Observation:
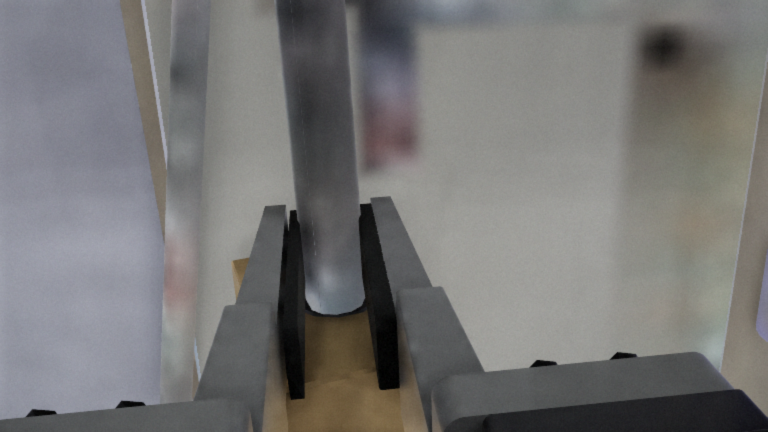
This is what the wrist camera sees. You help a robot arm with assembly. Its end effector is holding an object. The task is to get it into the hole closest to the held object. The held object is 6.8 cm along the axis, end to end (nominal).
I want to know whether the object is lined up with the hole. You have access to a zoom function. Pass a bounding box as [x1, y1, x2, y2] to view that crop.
[190, 50, 470, 330]
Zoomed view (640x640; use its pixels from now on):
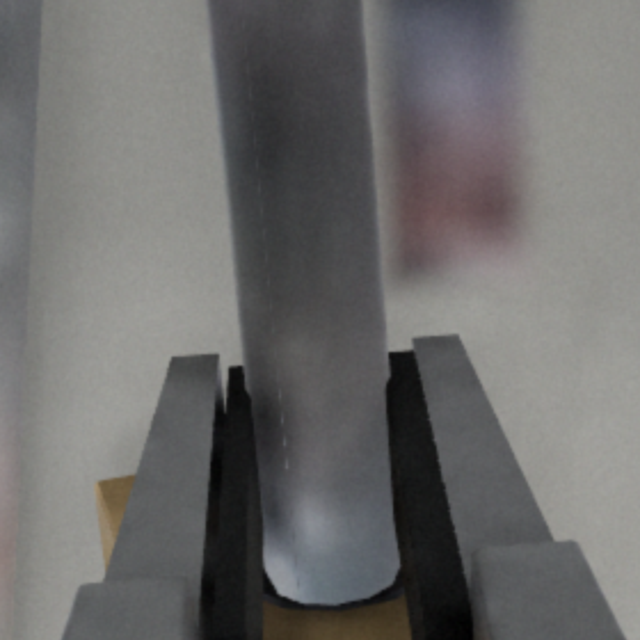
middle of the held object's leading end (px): [335, 579]

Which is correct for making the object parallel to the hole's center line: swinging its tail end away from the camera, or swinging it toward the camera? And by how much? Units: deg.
0.0°

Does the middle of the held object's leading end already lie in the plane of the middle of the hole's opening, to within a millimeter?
yes
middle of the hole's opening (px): [337, 562]
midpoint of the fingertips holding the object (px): [322, 419]
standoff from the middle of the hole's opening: 0.02 cm

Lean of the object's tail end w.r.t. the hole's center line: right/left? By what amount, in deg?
left, 0.4°
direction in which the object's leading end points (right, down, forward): [0.06, 0.94, 0.34]

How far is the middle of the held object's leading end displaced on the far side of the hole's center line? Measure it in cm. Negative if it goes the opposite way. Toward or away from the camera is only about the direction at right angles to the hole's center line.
-0.37

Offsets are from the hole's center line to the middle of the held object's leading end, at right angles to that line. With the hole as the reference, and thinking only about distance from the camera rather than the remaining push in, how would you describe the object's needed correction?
Further from the camera
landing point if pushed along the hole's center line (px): [335, 581]
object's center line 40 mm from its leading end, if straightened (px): [298, 122]
